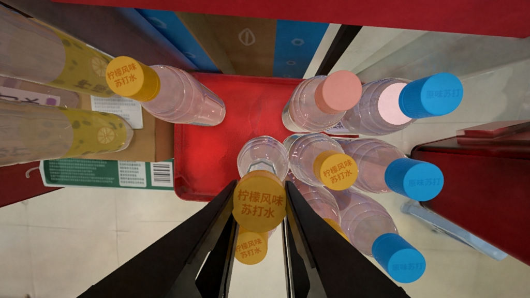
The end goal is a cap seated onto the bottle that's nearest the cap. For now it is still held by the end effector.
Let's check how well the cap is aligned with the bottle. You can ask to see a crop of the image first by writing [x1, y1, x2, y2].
[220, 150, 320, 250]
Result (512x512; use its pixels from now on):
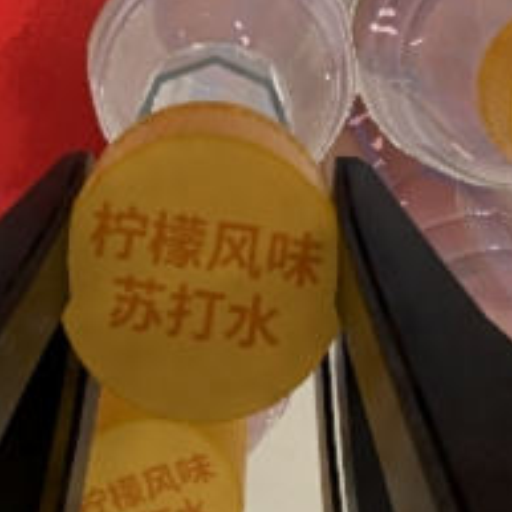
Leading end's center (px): [206, 226]
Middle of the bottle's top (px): [212, 136]
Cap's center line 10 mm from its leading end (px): [204, 253]
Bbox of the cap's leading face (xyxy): [80, 100, 333, 352]
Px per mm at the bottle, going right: 6.3
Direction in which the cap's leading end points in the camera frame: [0.00, -0.01, 1.00]
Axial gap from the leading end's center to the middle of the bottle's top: 29 mm
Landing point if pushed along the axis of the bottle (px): [215, 158]
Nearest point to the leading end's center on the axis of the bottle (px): [203, 198]
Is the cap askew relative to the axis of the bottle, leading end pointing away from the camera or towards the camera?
Away
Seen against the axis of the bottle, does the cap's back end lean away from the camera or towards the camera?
Towards
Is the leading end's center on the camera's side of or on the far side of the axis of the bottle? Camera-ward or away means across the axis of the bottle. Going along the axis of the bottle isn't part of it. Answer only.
Far side
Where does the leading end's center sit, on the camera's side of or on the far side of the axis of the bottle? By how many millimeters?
3 mm to the far side
